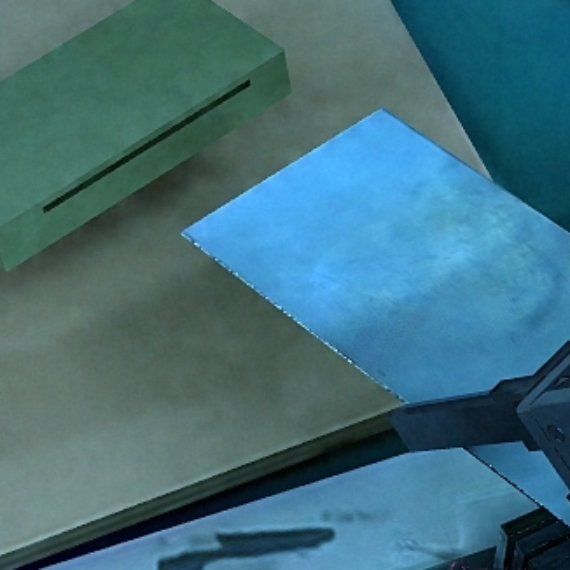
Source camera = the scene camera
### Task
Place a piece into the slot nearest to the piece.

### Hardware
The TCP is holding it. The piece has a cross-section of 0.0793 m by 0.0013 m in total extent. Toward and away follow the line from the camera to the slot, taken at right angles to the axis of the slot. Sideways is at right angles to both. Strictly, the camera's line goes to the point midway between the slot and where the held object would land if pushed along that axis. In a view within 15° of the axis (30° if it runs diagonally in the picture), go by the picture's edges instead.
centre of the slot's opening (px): x=148, y=145
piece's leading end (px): x=283, y=170
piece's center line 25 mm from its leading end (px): x=334, y=206
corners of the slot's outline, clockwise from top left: x=42, y=207, x=249, y=79, x=250, y=85, x=43, y=214
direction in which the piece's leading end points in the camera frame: [-0.58, -0.42, 0.70]
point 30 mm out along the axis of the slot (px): x=207, y=189
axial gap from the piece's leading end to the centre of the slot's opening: 27.3 mm
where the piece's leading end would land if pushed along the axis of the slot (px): x=228, y=131
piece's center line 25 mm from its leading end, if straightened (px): x=334, y=206
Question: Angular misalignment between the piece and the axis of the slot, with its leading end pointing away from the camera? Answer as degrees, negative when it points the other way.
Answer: 0
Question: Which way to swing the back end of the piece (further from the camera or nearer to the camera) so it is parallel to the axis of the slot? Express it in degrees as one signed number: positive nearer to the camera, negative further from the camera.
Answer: 0
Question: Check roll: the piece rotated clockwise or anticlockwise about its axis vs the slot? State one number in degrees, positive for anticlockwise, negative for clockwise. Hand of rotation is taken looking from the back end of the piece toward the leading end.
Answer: -1
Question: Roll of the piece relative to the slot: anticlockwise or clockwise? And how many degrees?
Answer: 1° clockwise
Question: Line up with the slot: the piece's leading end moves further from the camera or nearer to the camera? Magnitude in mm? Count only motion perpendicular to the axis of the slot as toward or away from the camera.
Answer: 26.4 mm nearer
